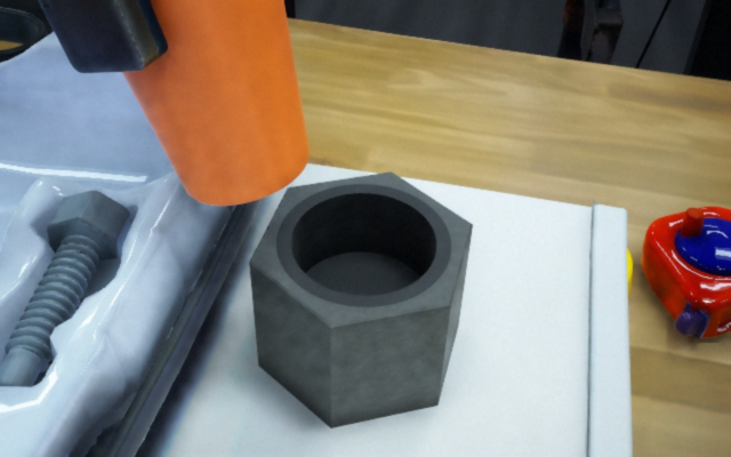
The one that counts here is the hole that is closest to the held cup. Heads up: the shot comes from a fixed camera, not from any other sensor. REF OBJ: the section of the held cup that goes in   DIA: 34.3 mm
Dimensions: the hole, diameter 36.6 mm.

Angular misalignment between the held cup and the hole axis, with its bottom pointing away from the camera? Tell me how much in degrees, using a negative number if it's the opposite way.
-9

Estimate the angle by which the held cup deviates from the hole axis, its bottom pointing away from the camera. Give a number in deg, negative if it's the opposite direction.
-9

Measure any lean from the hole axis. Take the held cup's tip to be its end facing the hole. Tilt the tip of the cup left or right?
Left

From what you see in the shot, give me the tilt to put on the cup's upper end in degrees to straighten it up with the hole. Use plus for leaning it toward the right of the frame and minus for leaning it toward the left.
13°

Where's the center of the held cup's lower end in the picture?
(248,170)

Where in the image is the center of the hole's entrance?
(363,241)

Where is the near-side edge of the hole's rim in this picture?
(368,295)

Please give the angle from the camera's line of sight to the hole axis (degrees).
46°

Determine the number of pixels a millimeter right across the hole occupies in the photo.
4.0

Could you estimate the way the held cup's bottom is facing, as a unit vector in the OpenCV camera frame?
[0.21, 0.80, 0.56]

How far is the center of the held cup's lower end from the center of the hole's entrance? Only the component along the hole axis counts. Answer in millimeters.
23.7 mm

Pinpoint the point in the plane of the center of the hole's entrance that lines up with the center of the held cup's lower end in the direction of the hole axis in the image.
(254,244)

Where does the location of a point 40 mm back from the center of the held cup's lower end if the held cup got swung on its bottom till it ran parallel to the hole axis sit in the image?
(235,16)
